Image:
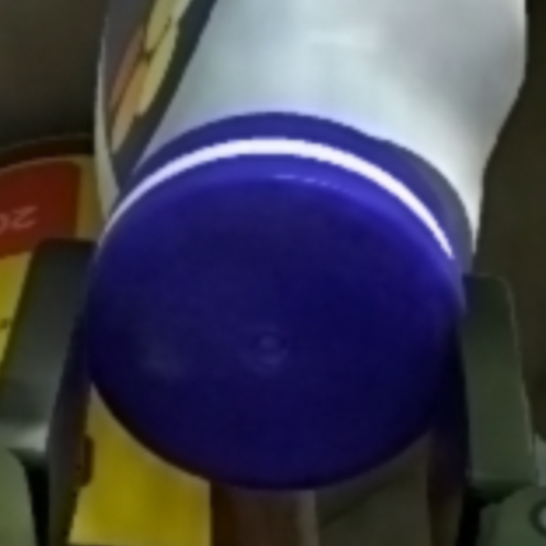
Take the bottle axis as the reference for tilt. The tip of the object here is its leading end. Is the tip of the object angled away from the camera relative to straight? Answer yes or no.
yes
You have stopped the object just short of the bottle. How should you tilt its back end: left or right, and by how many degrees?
Right, 6.7°
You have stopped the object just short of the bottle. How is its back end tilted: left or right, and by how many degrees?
Left, 6.7°
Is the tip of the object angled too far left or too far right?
Too far right
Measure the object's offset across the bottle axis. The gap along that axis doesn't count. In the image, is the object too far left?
Yes
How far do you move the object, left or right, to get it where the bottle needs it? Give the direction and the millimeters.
6 mm right
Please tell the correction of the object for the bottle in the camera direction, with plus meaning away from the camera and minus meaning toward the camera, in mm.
+2 mm
